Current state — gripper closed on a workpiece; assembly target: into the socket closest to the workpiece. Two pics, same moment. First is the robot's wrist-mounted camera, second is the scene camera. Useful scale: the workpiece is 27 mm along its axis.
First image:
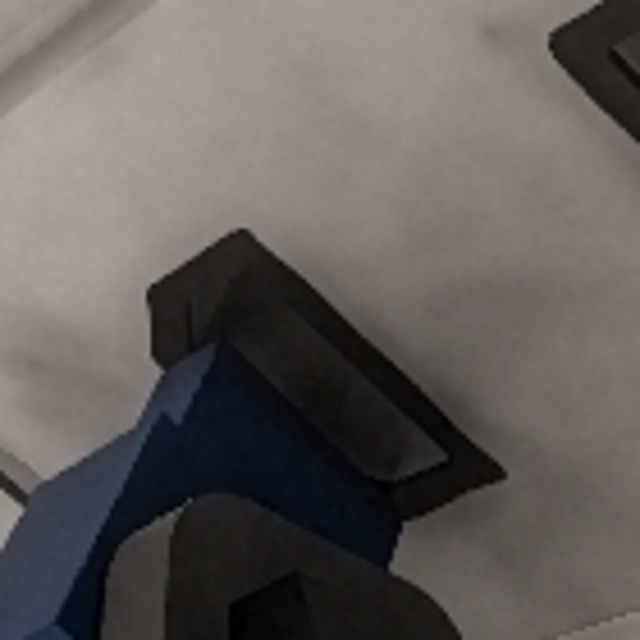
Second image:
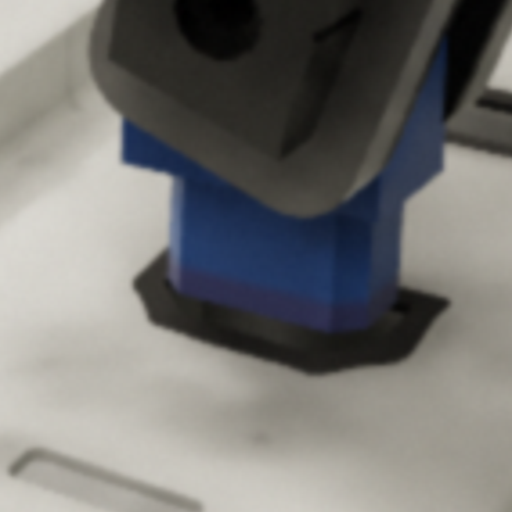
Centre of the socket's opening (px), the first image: [299, 390]
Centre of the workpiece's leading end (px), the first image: [274, 450]
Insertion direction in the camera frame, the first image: [0.37, -0.64, 0.67]
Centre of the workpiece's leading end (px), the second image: [275, 294]
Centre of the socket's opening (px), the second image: [273, 303]
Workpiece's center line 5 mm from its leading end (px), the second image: [278, 233]
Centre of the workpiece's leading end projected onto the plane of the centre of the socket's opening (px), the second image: [275, 324]
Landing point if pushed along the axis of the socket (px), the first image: [288, 419]
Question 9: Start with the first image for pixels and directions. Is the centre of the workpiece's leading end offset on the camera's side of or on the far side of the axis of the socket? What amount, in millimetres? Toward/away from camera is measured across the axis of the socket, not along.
3.0 mm to the far side
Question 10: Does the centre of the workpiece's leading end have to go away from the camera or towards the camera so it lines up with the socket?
Towards
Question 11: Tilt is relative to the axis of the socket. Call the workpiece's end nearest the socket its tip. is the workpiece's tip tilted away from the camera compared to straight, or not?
yes
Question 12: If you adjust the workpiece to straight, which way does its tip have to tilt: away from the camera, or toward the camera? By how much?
Toward the camera, 7 degrees
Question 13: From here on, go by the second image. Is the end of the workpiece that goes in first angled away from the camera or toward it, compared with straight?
toward
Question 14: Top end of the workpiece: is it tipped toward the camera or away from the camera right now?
away
